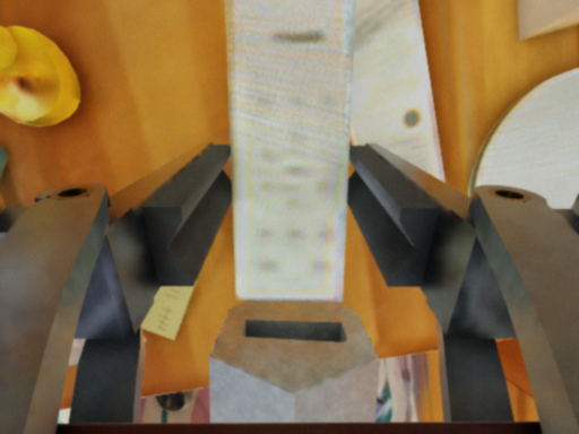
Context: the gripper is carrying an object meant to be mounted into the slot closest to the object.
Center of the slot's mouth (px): x=294, y=330
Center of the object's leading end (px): x=288, y=295
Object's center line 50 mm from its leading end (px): x=289, y=173
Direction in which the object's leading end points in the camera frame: [-0.01, 0.99, 0.16]
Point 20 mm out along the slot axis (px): x=295, y=287
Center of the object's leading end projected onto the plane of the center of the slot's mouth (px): x=287, y=335
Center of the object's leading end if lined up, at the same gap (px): x=295, y=291
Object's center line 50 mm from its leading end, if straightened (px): x=292, y=173
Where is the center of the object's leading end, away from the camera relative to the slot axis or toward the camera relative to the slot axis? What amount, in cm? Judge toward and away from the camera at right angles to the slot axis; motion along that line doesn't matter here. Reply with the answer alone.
Toward, 0.45 cm
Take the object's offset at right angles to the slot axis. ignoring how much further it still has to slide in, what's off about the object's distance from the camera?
it's too close
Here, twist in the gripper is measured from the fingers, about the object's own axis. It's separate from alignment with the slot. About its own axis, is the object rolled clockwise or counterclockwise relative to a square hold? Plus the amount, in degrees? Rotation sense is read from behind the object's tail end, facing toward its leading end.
Clockwise, 1 deg
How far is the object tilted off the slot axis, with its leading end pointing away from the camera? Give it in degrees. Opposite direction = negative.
0
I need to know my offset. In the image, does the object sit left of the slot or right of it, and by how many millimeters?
Left of it, 2.6 mm
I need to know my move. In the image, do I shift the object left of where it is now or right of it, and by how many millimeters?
Right of it, 2.6 mm
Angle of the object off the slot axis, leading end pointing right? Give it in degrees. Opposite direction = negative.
1
